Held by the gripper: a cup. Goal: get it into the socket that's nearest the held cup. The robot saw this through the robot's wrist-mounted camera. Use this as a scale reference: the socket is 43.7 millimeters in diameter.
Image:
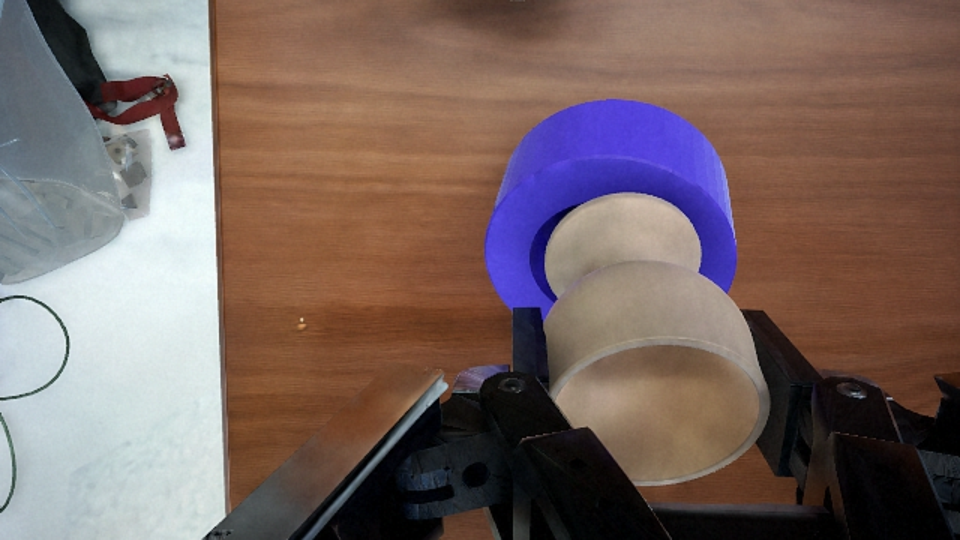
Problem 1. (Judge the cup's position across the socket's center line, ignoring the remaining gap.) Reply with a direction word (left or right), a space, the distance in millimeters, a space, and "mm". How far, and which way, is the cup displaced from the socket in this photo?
right 4 mm
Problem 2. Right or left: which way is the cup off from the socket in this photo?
It's off to the right.
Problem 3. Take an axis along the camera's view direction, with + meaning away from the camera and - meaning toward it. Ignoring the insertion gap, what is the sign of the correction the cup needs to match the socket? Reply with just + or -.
+
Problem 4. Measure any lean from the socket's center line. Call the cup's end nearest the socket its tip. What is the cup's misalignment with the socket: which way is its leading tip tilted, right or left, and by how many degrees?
Left, 8.8 degrees
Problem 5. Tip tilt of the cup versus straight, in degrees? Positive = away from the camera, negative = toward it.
+1.8°
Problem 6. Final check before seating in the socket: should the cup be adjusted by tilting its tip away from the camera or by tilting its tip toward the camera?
It should be adjusted by tilting its tip 1.8° toward the camera.
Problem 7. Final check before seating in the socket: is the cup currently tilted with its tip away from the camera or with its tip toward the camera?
It is tilted with its tip 1.8° away from the camera.
